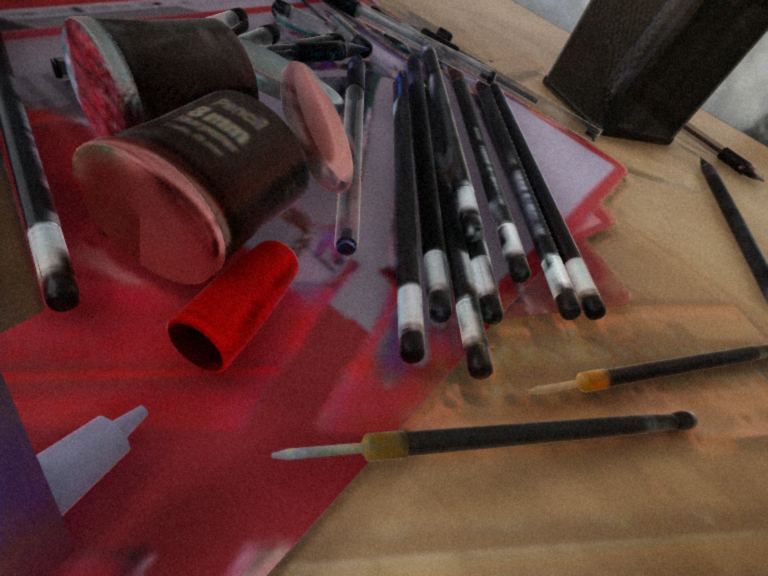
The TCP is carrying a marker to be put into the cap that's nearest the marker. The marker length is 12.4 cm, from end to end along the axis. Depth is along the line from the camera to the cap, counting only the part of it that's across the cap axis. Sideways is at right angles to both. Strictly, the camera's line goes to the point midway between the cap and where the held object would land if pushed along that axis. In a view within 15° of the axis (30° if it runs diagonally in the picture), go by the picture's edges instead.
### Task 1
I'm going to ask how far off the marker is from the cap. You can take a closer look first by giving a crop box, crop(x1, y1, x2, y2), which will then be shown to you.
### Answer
crop(10, 260, 250, 500)
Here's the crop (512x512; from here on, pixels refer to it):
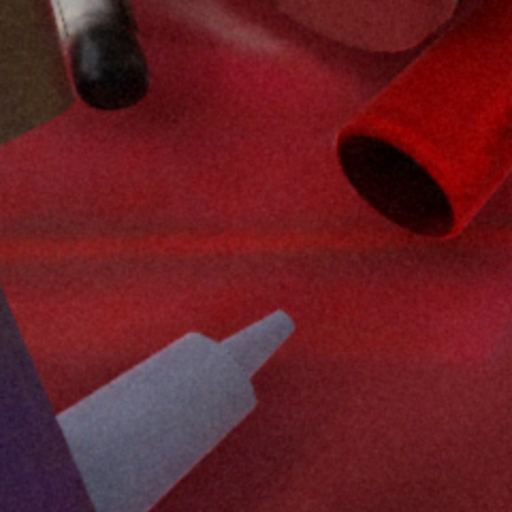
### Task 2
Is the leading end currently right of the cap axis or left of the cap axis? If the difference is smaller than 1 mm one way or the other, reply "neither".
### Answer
Right
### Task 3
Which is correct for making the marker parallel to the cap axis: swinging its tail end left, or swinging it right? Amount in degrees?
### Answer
Right, 9°
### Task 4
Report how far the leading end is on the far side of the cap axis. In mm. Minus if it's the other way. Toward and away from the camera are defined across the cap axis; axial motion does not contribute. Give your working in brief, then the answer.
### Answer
Leading end at [286, 320], cap at [395, 186]
Gap along the axis ≈ 15.9 mm
Pushed straight in, it lands at [397, 203]
Its miss has a component of 11.5 px farther from the camera
Scale that way ≈ 4.34 px/mm
Offset = 11.5 / 4.34 = 2.6 mm
=> +2.6
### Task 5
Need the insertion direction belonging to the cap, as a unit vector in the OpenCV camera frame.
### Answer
[0.39, -0.60, 0.69]
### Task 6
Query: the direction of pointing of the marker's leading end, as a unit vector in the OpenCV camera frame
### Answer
[0.50, -0.48, 0.72]
